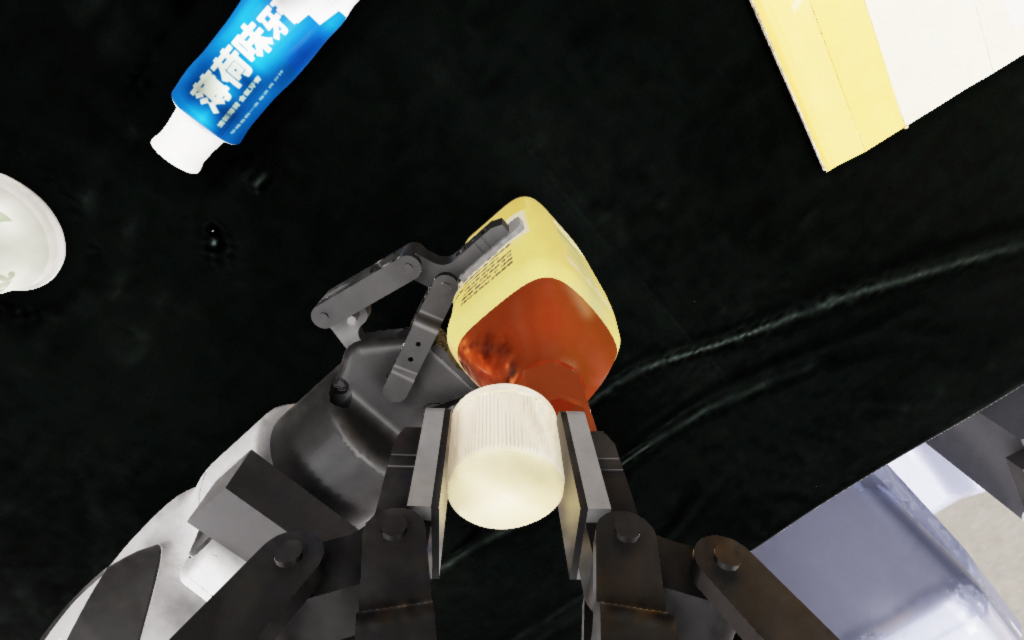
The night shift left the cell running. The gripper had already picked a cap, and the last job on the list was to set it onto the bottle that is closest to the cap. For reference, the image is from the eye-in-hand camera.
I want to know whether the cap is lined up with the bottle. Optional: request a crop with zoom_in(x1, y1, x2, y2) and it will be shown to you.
zoom_in(320, 330, 590, 600)
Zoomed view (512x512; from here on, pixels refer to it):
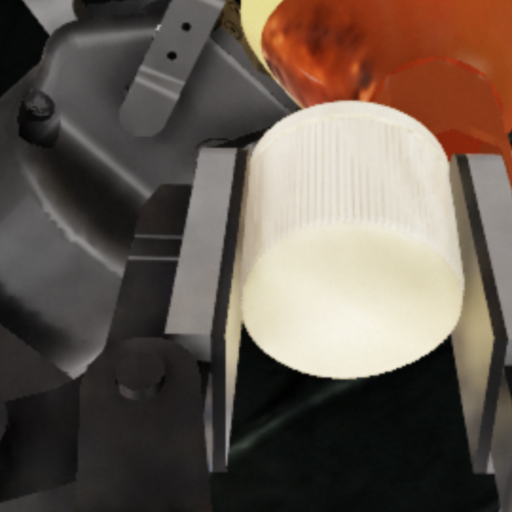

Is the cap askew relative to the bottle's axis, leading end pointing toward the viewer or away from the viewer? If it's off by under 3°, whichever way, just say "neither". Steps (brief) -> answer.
If it were straight, the cap would be seen about 33° from end-on
It's seen about 41° from end-on
Its rear end leans 41 - 33 = 8° away from the viewer, so its leading end points toward the viewer
Final answer: toward

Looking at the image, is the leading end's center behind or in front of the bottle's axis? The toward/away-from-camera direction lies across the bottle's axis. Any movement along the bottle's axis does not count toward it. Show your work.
Leading end at [349, 178], bottle at [448, 189]
Gap along the axis ≈ 3.8 mm
Pushed straight on, it lands at [349, 164]
Its miss has a component of 37.5 px toward the viewer
Scale that way ≈ 5.45 px/mm
Offset = 37.5 / 5.45 = 6.9 mm
Final answer: in front
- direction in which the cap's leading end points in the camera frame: [-0.03, -0.51, 0.86]
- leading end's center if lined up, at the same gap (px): [450, 203]
